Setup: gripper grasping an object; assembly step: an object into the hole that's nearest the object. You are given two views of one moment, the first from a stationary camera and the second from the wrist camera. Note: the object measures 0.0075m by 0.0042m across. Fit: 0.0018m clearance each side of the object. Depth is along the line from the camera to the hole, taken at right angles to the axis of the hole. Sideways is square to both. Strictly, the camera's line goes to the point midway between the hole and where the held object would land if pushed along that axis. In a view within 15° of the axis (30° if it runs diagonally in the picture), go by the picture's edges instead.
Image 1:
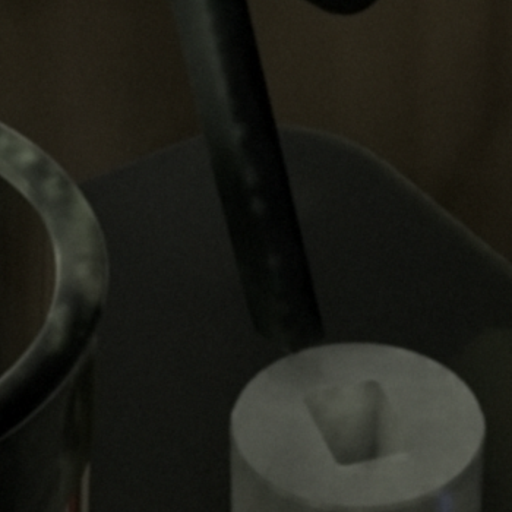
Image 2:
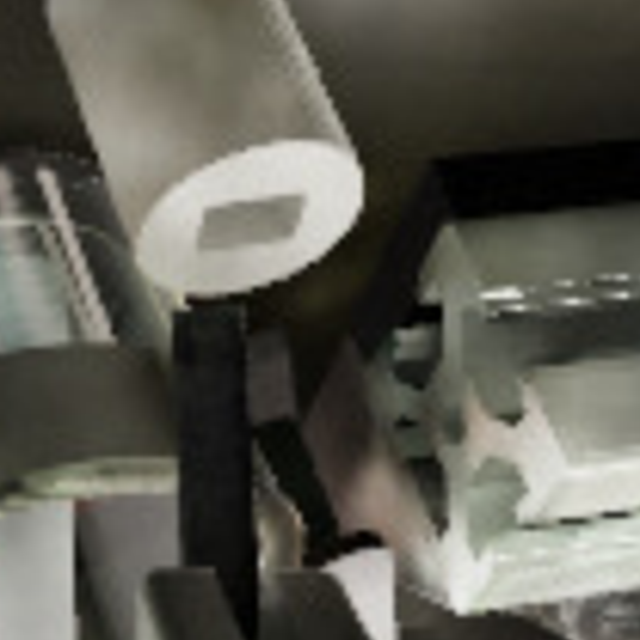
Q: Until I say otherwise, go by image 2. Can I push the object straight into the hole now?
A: Not yet. Tilt the object's tail end 16° to the right and 2° nearer to the camera, pivoting on its leading end. Turn it 14° clockwise, as seen from its tail end. Shift the object 7.4 mm to the right and 2.2 mm nearer to the camera. Then push it straight in.
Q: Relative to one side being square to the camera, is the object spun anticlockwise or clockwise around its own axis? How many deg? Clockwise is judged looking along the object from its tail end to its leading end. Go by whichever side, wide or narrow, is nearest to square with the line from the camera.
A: Unclear from this view: somewhere between 23° clockwise and 13° anticlockwise. A closer look or another angle would help.
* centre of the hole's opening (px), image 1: x=358, y=422
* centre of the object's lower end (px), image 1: x=290, y=336
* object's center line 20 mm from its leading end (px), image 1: x=245, y=151
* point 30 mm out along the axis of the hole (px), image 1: x=361, y=170
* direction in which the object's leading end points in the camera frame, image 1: [0.17, 0.83, 0.54]
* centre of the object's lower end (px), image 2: x=207, y=314
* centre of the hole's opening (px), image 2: x=250, y=223
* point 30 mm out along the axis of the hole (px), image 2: x=348, y=462
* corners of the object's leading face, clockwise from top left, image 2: x=169, y=307, x=243, y=301, x=245, y=320, x=172, y=326
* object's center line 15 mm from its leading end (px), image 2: x=213, y=445
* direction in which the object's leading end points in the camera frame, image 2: [0.03, -0.90, 0.44]
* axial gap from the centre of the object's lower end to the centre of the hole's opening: 7.2 mm
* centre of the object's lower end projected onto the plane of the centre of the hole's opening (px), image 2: x=187, y=260
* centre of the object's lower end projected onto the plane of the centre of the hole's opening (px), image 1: x=290, y=394
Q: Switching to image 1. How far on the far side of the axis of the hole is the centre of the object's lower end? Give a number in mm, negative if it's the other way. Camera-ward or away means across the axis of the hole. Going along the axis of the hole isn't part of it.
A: 4.1
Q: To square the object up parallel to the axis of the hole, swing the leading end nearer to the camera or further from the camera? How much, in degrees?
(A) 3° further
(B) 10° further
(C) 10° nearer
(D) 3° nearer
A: B
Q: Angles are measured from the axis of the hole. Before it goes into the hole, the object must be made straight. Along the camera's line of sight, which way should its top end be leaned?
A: Toward the camera
